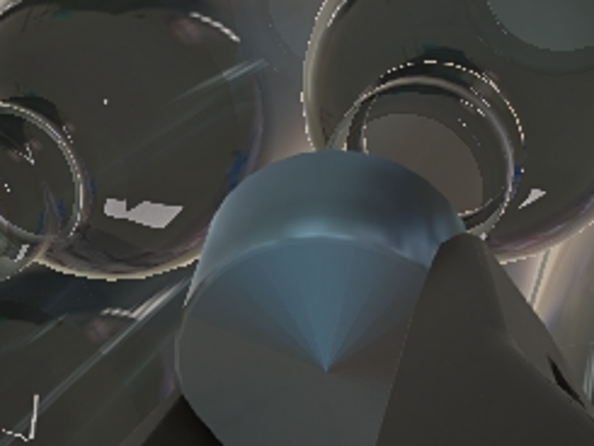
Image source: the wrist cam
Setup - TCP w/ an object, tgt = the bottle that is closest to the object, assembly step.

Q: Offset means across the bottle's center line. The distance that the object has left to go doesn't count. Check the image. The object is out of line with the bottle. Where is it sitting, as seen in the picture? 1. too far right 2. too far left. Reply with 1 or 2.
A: 1
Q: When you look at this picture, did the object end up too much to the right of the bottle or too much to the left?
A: right
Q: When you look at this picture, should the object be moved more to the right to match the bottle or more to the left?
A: left
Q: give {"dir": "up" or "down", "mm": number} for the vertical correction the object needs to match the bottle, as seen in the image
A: {"dir": "down", "mm": 2.2}
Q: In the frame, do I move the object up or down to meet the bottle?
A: down
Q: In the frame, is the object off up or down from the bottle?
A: up
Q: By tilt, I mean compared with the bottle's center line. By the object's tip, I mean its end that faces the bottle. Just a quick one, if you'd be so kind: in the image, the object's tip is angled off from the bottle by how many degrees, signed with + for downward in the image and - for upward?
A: -9.1°
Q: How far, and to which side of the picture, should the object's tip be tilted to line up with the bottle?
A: 11.6° to the right
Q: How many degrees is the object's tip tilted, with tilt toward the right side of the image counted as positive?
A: -11.6°
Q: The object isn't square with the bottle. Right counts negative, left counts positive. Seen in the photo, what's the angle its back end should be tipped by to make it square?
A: 11.6°
